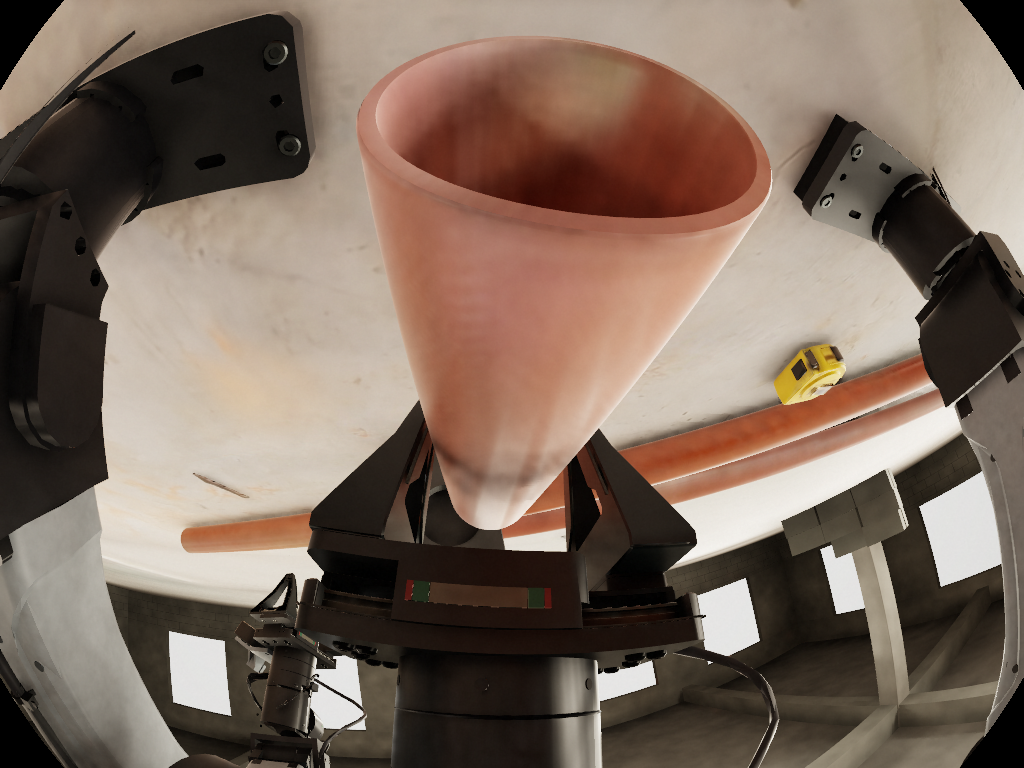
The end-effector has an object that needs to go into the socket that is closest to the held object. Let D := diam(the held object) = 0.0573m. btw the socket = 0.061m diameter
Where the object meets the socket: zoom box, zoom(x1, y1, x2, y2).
zoom(290, 200, 690, 600)
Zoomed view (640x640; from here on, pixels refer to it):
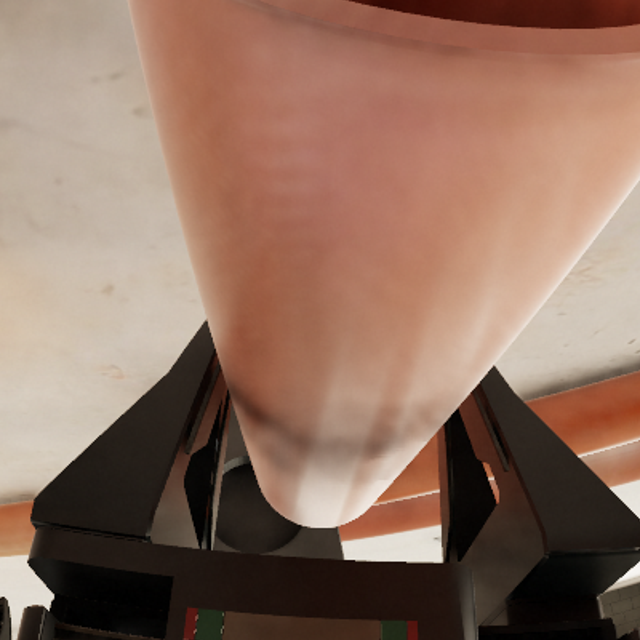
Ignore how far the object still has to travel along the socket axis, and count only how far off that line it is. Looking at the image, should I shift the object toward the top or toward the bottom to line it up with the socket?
Shift it toward the top of the image.
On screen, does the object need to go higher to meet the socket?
Yes
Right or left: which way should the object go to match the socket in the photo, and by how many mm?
Left, 31 mm
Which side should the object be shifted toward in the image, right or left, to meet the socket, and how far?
Left, 31 mm
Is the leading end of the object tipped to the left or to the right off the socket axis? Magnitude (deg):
1 deg right
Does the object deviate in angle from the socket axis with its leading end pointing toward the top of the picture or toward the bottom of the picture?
up
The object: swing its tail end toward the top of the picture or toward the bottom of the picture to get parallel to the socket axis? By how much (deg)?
7 deg up
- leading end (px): (320, 463)
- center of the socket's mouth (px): (255, 503)
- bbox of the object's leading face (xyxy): [255, 402, 385, 527]
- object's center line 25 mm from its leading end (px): (323, 452)
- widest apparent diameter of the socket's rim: 104 px
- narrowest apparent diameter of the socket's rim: 99 px
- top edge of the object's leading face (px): (322, 401)
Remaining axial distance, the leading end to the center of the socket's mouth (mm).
Can't tell exactly when looking along the axis: about 90 to 130 mm. A side view would help.
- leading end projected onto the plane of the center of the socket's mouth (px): (308, 516)
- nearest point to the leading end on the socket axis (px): (249, 446)
